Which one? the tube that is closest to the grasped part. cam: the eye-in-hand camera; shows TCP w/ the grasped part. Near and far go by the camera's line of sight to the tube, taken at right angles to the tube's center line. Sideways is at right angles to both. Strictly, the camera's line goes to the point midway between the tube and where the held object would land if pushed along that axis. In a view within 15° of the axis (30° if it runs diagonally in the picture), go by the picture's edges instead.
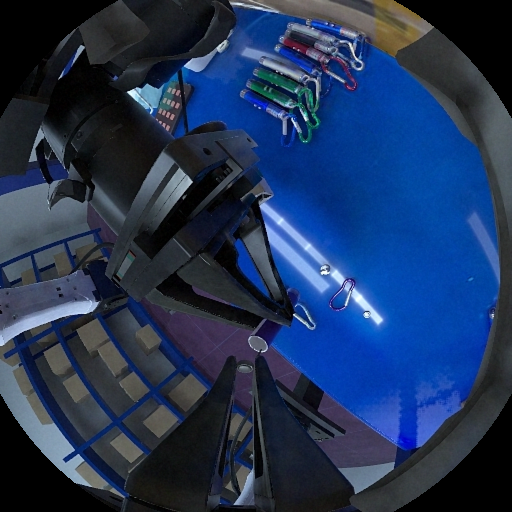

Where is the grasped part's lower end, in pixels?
(245, 364)
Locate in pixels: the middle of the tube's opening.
(257, 344)
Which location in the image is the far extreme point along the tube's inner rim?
(254, 348)
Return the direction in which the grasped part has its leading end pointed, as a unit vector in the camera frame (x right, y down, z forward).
[0.02, -0.39, 0.92]
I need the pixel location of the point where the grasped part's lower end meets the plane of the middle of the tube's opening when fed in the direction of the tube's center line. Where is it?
(257, 348)
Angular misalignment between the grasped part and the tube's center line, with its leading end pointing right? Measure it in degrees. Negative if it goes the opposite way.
-26
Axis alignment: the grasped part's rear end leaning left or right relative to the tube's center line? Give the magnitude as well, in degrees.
right, 26°
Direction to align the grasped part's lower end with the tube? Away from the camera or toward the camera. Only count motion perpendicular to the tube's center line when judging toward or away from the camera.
toward
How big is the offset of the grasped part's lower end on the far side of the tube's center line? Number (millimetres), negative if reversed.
3.7
